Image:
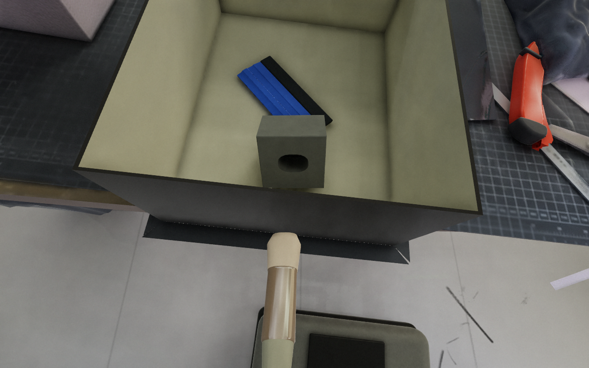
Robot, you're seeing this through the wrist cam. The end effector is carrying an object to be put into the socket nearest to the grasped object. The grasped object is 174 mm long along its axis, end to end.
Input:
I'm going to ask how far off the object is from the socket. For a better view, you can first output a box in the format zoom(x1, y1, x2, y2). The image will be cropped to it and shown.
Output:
zoom(120, 100, 380, 360)
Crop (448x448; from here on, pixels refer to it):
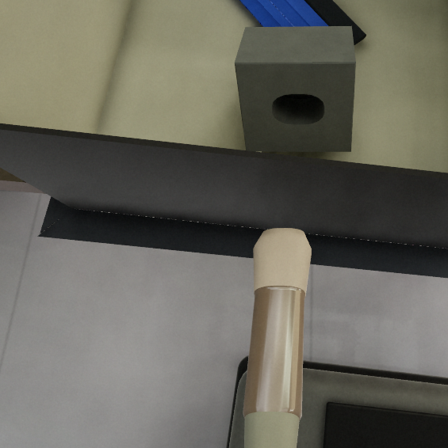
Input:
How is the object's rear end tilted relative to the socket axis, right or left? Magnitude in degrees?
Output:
1 degree right
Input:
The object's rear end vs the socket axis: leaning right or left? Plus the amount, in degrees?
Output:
1 degree right
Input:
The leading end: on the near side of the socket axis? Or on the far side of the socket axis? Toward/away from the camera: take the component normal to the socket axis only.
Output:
near side
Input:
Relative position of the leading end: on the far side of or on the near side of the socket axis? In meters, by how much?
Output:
0.006 m to the near side
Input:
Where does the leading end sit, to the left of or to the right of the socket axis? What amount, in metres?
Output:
0.002 m left
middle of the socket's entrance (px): (298, 109)
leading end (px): (283, 234)
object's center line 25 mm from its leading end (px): (278, 313)
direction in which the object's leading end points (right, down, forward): [0.02, -0.62, 0.79]
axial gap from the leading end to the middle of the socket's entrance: 0.073 m
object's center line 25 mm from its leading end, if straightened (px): (276, 313)
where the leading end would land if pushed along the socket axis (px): (294, 96)
